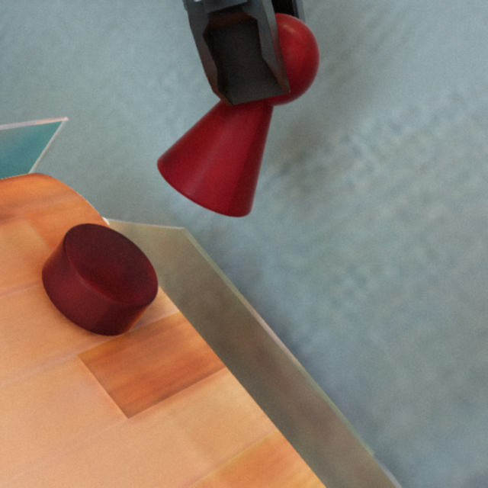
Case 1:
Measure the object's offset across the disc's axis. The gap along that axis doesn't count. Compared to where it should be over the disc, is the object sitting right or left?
right

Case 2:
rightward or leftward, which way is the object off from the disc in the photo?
rightward

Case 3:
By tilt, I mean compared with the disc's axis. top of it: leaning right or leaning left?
left

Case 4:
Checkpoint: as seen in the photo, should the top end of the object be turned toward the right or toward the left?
right

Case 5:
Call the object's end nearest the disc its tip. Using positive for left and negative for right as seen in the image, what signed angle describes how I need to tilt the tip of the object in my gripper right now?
9°

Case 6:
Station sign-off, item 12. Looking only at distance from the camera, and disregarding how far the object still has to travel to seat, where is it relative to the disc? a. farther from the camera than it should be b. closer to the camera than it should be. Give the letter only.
a

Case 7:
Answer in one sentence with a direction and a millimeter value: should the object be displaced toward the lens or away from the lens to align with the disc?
It should be displaced 24 mm toward the lens.

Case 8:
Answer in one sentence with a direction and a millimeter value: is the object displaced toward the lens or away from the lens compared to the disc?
It is displaced 24 mm away from the lens.

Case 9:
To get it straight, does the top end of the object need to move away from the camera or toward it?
Toward

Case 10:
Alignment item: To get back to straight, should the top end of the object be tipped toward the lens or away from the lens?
The top end should be tipped 10° toward the lens.

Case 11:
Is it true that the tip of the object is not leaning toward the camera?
No
